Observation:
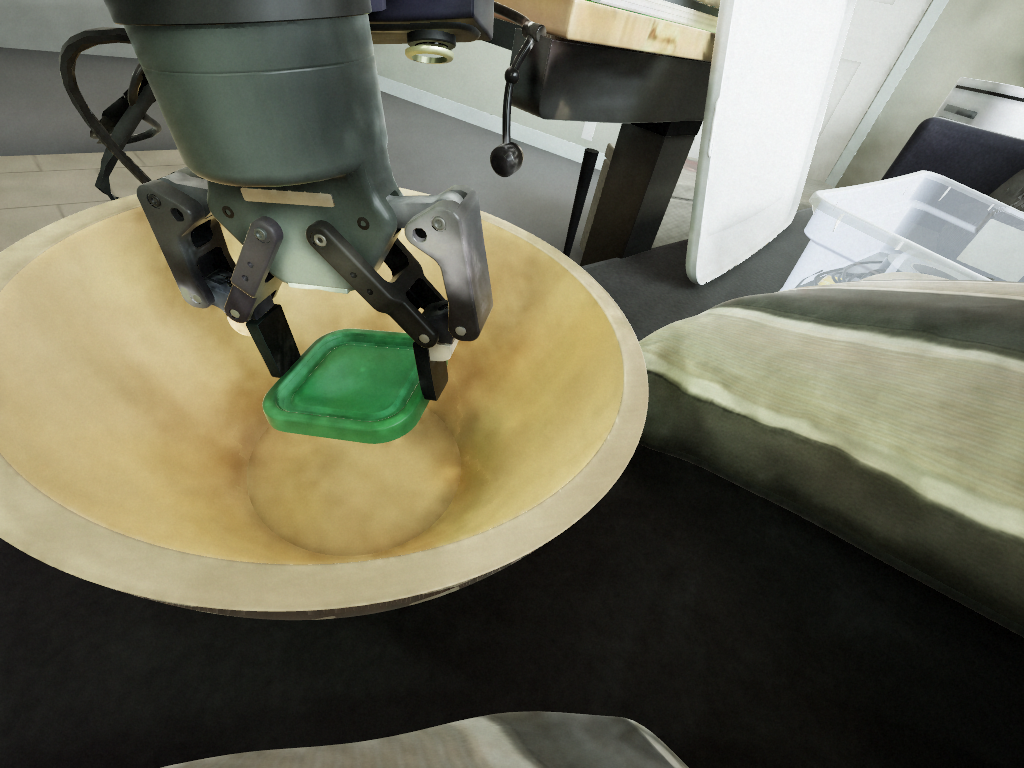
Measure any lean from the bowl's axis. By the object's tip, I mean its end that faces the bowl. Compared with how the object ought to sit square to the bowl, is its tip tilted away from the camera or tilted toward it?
Toward it
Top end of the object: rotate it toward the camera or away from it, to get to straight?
Toward
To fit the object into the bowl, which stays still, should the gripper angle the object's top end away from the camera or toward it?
Angle the top end 3.6 degrees toward the camera.
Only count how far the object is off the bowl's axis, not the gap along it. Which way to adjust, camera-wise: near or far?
Far.
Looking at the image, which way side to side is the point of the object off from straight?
Right
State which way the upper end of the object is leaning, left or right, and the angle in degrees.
Left, 12.6 degrees
